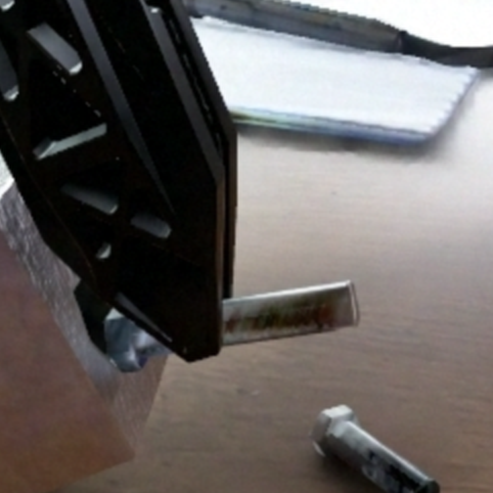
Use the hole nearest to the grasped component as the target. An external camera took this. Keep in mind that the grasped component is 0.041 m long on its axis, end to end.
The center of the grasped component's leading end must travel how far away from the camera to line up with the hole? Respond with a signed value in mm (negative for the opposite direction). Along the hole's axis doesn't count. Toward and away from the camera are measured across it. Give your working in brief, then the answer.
Leading end at [116, 339], hole at [100, 319]
Gap along the axis ≈ 2.6 mm
Pushed straight in, it lands at [103, 344]
Its miss has a component of 7.4 px nearer to the camera
Scale that way ≈ 2.13 px/mm
Offset = 7.4 / 2.13 = 3.5 mm
Answer: +3.5
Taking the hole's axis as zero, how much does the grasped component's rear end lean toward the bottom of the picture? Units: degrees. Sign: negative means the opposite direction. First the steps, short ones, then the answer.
Leading end at [116, 339]
30 mm back along its center line: [288, 314]
If it were straight, that would be at [276, 269]
The difference has a component of 45.0 px toward the bottom of the picture
At about 6.24 px/mm, that's 45.0 / 6.24 = 7.2 mm
Its rear end leans asin(7.2 / 30) = 14° that way, so its leading end points toward the top of the picture
Answer: +14
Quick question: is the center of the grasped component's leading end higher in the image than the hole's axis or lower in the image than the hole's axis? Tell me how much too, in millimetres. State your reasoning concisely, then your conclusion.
Leading end at [116, 339], hole at [100, 319]
Gap along the axis ≈ 2.6 mm
Pushed straight in, it lands at [103, 344]
Its miss has a component of 24.0 px toward the bottom of the picture
Scale that way ≈ 5.83 px/mm
Offset = 24.0 / 5.83 = 4.1 mm
Answer: Lower, 4.1 mm
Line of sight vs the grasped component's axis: 67°
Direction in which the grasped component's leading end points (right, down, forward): [-0.92, 0.12, 0.38]
